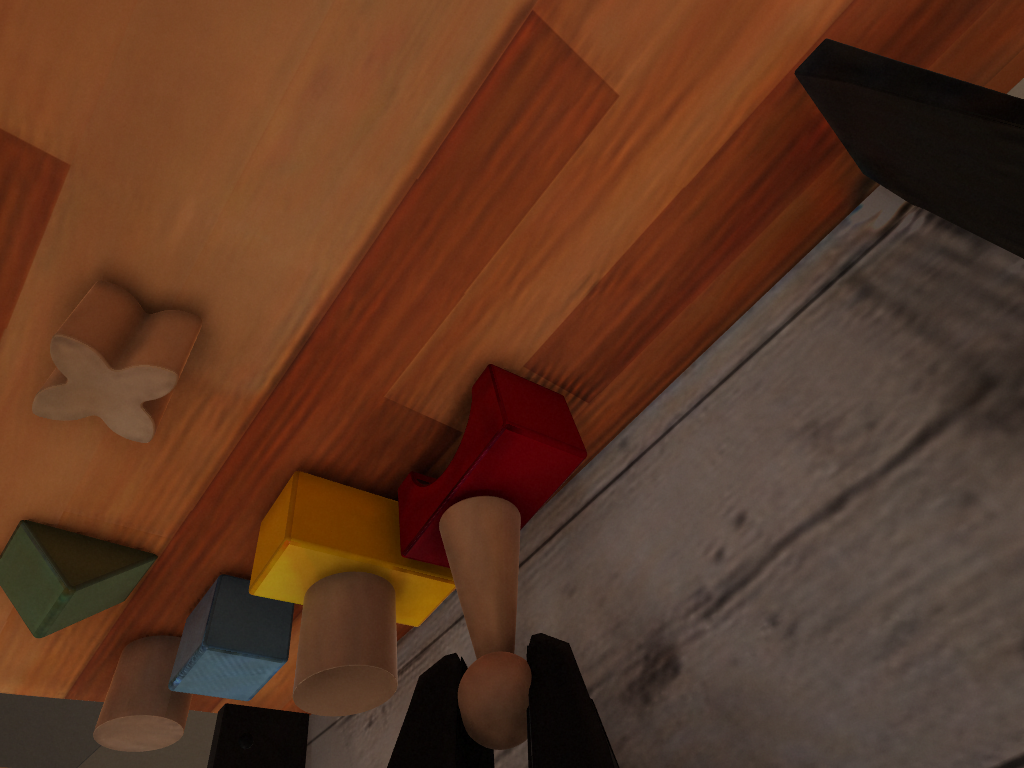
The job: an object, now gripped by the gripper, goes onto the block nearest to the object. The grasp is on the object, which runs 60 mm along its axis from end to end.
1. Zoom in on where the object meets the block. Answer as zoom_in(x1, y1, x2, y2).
zoom_in(260, 218, 810, 768)
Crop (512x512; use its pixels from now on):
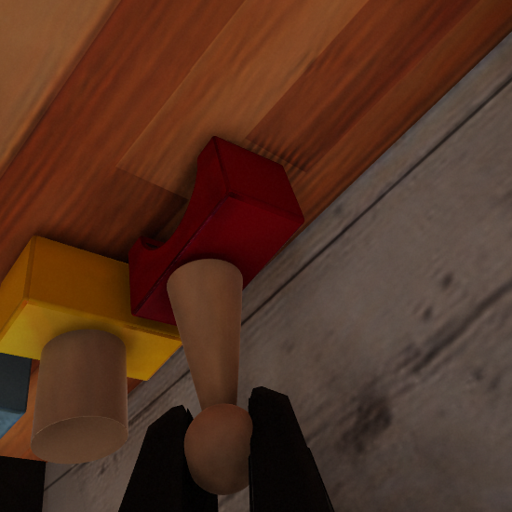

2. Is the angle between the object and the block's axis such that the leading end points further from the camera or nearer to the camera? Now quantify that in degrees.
1° nearer

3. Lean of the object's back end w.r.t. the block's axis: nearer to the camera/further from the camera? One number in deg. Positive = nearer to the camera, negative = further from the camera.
-1

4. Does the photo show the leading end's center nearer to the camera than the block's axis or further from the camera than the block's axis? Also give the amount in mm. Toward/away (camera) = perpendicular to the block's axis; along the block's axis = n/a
1.6 mm further

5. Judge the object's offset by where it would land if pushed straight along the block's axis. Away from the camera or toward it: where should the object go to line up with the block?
Toward it
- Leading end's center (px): x=204, y=282
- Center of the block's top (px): x=215, y=271
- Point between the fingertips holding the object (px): x=232, y=425
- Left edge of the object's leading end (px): x=167, y=289
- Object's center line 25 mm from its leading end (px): x=213, y=354
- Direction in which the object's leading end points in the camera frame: [-0.14, -0.63, 0.76]
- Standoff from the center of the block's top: 2.3 mm
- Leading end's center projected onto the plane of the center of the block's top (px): x=203, y=277
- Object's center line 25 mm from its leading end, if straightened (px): x=217, y=352
